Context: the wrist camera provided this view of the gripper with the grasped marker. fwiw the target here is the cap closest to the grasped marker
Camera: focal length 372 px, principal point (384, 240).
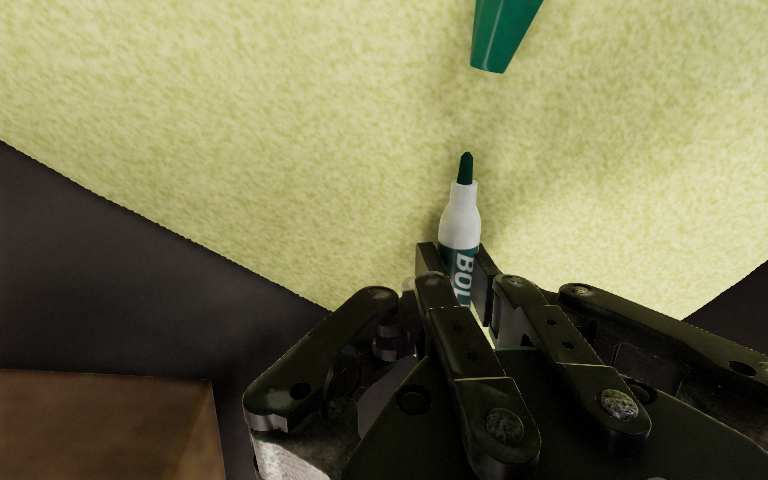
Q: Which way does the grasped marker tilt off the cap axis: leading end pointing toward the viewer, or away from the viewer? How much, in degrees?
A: 1 deg away

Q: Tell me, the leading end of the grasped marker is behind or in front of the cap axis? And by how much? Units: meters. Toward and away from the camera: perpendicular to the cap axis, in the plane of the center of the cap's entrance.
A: Can't tell exactly from this view: somewhere between 0.013 m in front and 0.004 m behind. A closer look or another angle would help.

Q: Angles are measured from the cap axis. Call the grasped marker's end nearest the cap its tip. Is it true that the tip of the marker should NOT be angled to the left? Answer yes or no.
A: yes
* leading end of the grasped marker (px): (467, 152)
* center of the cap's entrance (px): (486, 69)
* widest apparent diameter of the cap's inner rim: 32 px
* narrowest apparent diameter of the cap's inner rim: 3 px
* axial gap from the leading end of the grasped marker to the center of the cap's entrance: 0.029 m
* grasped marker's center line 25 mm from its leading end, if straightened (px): (449, 209)
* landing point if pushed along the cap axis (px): (492, 71)
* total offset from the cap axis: 0.003 m
